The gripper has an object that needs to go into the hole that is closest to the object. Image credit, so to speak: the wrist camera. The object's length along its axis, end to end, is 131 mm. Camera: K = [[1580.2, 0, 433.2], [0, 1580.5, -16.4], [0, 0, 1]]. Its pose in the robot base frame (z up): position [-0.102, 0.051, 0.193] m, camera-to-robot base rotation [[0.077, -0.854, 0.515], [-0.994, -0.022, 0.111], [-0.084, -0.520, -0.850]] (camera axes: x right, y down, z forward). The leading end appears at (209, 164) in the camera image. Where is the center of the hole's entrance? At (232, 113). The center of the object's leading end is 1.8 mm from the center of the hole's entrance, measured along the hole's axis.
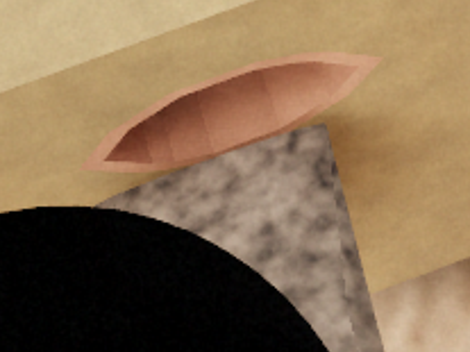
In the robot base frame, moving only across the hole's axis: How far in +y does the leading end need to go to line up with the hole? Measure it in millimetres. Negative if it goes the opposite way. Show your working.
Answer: Move right ≈ 3.5 mm, along [0.39, -0.92, -0.06]
Move away from the camera ≈ -5.1 mm, along [-0.03, 0.06, -1.00]
y: 3.5 × -0.92 + -5.1 × 0.06 = -3.5 mm
=> -3.5
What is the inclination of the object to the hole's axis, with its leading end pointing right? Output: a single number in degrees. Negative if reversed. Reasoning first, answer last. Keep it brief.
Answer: Leading end at (209, 164)
10 mm back along its center line: (233, 253)
If it were straight, that would be at (235, 254)
The difference has a component of 1.4 px left
At about 10.77 px/mm, that's 1.4 / 10.77 = 0.1 mm
Its back end leans asin(0.1 / 10) = 1° that way, so its leading end points right
=> 1
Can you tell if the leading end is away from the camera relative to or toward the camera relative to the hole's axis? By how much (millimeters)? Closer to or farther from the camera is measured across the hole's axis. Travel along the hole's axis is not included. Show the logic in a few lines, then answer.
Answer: Leading end at (209, 164), hole at (232, 113)
Gap along the axis ≈ 1.8 mm
Pushed straight in, it lands at (204, 148)
Its miss has a component of 25.3 px away from the camera
Scale that way ≈ 4.96 px/mm
Offset = 25.3 / 4.96 = 5.1 mm
=> away, 5.1 mm
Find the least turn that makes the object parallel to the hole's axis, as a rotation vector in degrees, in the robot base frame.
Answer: [1, -2, 1]
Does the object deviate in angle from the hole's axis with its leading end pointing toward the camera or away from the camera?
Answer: away
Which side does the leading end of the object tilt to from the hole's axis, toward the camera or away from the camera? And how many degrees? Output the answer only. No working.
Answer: away, 2 degrees
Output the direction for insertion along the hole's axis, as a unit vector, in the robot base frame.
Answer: [0.92, 0.40, 0.00]
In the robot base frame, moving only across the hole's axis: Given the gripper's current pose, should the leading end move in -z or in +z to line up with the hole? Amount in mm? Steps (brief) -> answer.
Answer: Move right ≈ 3.5 mm, along [0.39, -0.92, -0.06]
Move away from the camera ≈ -5.1 mm, along [-0.03, 0.06, -1.00]
z: 3.5 × -0.06 + -5.1 × -1.0 = 4.9 mm
=> +z, 4.9 mm
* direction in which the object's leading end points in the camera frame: [-0.31, -0.78, 0.55]
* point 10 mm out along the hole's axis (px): (259, 203)
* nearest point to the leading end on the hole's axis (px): (236, 129)
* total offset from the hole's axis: 6.2 mm
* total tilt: 2 degrees
